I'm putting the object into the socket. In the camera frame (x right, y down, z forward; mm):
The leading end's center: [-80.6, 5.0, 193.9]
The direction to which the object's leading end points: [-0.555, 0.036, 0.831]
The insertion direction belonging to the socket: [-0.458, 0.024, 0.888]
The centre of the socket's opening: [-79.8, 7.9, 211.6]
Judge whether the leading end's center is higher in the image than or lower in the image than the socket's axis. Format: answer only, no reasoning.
higher
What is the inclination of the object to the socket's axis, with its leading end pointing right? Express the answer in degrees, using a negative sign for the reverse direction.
-6.4
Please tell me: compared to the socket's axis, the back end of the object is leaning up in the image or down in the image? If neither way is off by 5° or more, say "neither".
neither
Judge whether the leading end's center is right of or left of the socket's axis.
left
